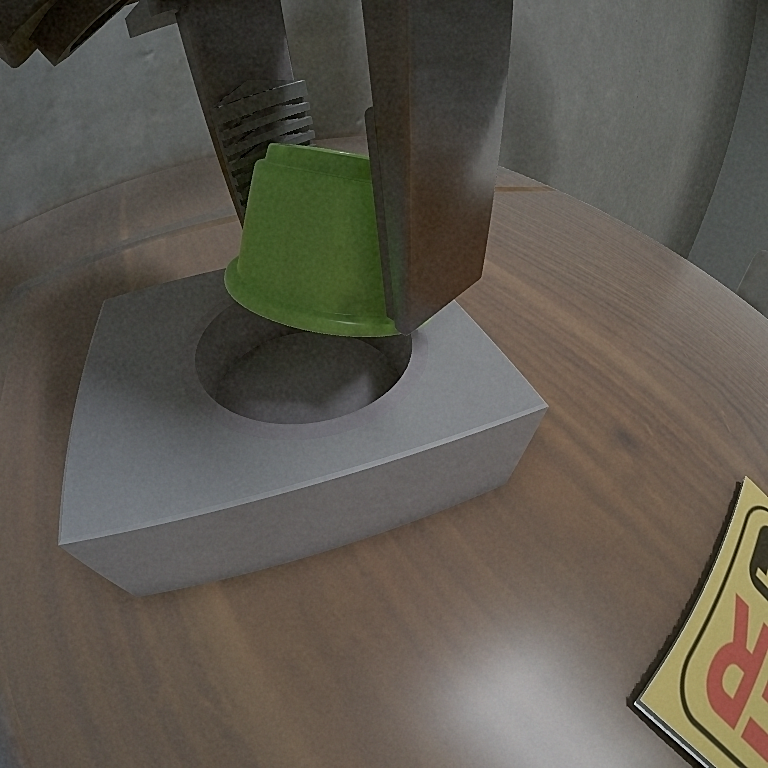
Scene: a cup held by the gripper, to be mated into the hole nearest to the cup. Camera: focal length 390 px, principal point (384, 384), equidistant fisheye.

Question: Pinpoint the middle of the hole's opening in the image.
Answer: (301, 337)
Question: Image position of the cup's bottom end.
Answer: (330, 286)
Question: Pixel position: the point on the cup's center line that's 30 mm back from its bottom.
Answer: (355, 161)
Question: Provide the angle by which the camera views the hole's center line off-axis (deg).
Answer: 52°
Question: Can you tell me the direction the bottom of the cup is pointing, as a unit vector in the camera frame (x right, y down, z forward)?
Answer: [-0.22, 0.81, 0.55]
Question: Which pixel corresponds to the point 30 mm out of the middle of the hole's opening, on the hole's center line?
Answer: (292, 219)
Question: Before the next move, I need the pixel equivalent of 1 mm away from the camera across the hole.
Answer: 2.6
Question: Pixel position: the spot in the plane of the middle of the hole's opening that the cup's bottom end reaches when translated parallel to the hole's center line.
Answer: (332, 321)
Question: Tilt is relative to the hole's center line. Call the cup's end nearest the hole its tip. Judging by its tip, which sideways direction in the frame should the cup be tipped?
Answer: Right
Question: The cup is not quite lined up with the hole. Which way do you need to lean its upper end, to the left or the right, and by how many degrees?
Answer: To the left, 11°
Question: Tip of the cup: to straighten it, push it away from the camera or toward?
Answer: Away
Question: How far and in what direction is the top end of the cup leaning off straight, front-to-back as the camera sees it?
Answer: 9° away from the camera
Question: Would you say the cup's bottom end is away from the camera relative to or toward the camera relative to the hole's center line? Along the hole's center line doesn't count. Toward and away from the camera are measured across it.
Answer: Away
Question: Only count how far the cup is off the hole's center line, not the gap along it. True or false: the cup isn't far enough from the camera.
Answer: False
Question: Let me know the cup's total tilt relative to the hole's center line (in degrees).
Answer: 15°
